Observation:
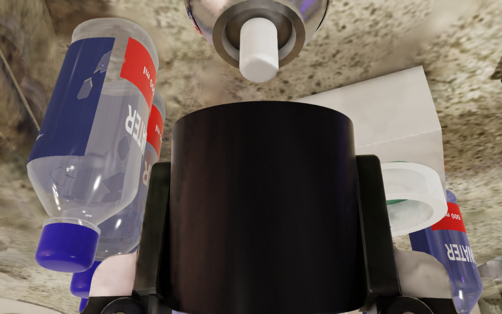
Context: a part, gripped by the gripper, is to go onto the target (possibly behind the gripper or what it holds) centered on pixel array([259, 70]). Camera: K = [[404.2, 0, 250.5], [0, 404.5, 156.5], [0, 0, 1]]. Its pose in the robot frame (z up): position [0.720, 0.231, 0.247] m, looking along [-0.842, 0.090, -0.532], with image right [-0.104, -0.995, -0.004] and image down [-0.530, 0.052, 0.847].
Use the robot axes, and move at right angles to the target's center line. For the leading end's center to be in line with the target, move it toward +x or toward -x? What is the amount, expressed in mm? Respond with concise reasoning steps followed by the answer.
Move to the right ≈ -0.8 mm, along [-0.08, -1.00, 0.00]
Move away from the viewer ≈ -5.3 mm, along [-1.00, 0.08, 0.00]
x: -0.8 × -0.08 + -5.3 × -1.0 = 5.4 mm
Answer: +x, 5.4 mm
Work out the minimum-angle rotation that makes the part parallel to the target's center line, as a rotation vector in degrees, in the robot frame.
[1, 19, 0]
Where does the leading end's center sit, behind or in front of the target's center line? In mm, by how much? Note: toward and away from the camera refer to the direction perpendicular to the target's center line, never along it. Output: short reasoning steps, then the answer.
Leading end at (262, 132), target at (259, 70)
Gap along the axis ≈ 19.1 mm
Pushed straight on, it lands at (261, 82)
Its miss has a component of 12.0 px away from the viewer
Scale that way ≈ 2.26 px/mm
Offset = 12.0 / 2.26 = 5.3 mm
Answer: Behind, 5.3 mm
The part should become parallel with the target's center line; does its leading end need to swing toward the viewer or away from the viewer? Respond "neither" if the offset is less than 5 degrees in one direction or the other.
Away
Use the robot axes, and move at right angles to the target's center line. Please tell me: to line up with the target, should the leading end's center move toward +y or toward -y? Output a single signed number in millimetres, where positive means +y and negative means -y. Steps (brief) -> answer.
Move to the right ≈ -0.8 mm, along [-0.08, -1.00, 0.00]
Move away from the viewer ≈ -5.3 mm, along [-1.00, 0.08, 0.00]
y: -0.8 × -1.0 + -5.3 × 0.08 = 0.4 mm
Answer: 0.4
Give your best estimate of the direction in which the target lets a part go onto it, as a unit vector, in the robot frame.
[0.00, 0.00, -1.00]
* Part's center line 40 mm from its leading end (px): (265, 275)
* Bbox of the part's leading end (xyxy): [172, 99, 352, 153]
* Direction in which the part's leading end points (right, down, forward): [-0.01, -0.97, 0.23]
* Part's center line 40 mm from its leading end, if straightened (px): (264, 269)
